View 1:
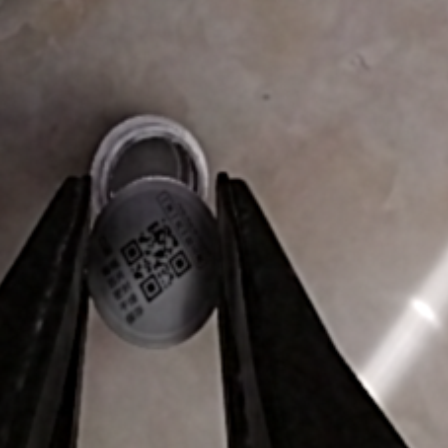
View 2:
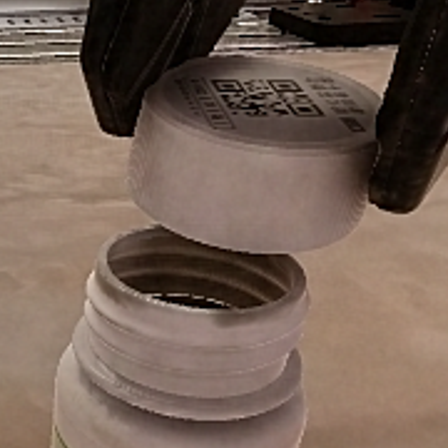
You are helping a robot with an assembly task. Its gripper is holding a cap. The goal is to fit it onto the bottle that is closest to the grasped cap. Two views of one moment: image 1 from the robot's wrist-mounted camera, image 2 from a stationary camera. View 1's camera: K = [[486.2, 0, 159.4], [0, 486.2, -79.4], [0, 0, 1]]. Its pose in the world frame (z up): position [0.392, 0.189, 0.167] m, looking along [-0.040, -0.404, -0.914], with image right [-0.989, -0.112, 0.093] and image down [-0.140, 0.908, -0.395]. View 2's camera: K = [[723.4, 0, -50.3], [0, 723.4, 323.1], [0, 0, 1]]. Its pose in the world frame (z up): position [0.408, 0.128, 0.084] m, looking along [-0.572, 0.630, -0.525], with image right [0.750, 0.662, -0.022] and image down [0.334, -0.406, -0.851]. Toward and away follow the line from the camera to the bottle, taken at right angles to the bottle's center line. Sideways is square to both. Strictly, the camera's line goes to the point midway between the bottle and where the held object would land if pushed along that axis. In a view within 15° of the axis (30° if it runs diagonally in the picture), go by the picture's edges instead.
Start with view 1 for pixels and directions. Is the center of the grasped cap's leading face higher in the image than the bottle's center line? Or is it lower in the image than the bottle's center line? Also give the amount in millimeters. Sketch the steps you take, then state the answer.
Leading end at (156, 251), bottle at (155, 185)
Gap along the axis ≈ 4.6 mm
Pushed straight on, it lands at (154, 246)
Its miss has a component of 60.8 px down in the image
Scale that way ≈ 5.48 px/mm
Offset = 60.8 / 5.48 = 11.1 mm
=> Lower, 11.1 mm

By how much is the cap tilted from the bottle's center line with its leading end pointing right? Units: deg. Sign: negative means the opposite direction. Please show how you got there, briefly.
Leading end at (156, 251)
10 mm back along its center line: (155, 257)
If it were straight, that would be at (161, 264)
The difference has a component of 5.4 px left
At about 5.54 px/mm, that's 5.4 / 5.54 = 1.0 mm
Its tail end leans asin(1.0 / 10) = 6° that way, so its leading end points right
=> 6

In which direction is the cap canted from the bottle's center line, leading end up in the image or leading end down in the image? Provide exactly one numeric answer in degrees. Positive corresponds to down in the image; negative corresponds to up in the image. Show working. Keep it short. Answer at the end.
Leading end at (156, 251)
10 mm back along its center line: (155, 257)
If it were straight, that would be at (161, 264)
The difference has a component of 7.3 px up in the image
At about 6.64 px/mm, that's 7.3 / 6.64 = 1.1 mm
Its tail end leans asin(1.1 / 10) = 6° that way, so its leading end points down in the image
=> 6
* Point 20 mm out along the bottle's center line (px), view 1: (165, 197)
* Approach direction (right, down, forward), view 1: [-0.09, 0.40, 0.91]
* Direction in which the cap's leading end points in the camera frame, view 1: [0.00, 0.50, 0.87]
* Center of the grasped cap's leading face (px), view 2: (238, 191)
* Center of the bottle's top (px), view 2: (198, 262)
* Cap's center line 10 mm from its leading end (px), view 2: (261, 109)
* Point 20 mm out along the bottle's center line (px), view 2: (231, 73)
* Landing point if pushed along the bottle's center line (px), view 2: (231, 227)

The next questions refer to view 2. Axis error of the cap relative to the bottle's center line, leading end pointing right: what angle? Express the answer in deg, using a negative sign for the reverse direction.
-4

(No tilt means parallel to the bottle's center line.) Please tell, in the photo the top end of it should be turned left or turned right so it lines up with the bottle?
left
